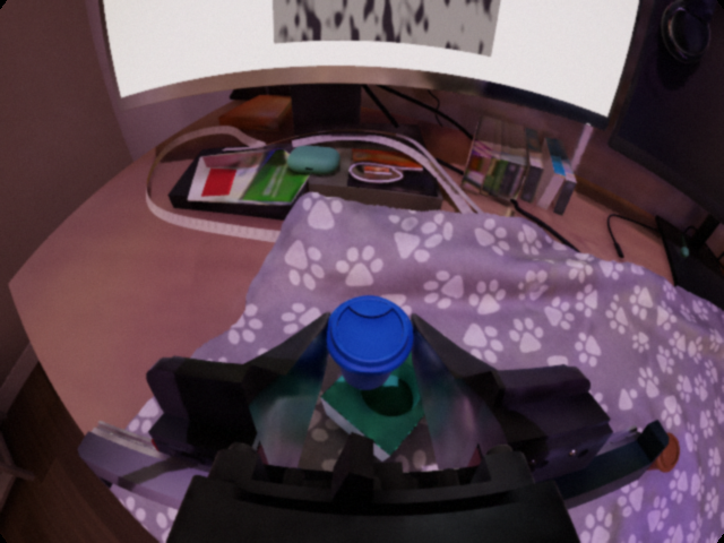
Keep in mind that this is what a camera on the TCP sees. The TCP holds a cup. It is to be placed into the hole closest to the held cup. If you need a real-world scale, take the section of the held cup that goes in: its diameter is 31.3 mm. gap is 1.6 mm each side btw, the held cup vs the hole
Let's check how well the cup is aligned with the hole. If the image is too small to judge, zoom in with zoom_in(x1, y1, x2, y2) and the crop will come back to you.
zoom_in(280, 300, 450, 470)
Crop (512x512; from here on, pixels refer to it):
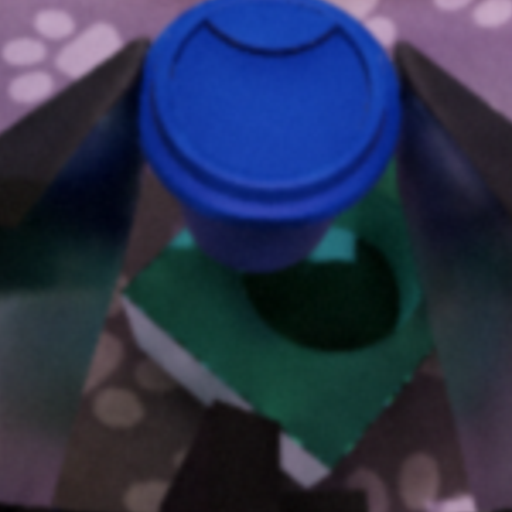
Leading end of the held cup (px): [257, 203]
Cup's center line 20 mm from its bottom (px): [262, 156]
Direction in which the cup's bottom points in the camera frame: [-0.03, 0.64, 0.77]
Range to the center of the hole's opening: 17.4 cm
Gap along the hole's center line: 7.9 mm
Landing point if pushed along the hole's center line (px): [255, 218]
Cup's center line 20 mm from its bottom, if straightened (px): [262, 158]
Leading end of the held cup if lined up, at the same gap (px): [338, 248]
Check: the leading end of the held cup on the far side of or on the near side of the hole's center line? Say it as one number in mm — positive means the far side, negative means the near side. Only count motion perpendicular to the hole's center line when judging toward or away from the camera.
+5.0
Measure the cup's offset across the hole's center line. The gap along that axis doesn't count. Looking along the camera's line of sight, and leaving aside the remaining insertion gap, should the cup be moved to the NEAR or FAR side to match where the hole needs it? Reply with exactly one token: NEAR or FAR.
NEAR
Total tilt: 1°
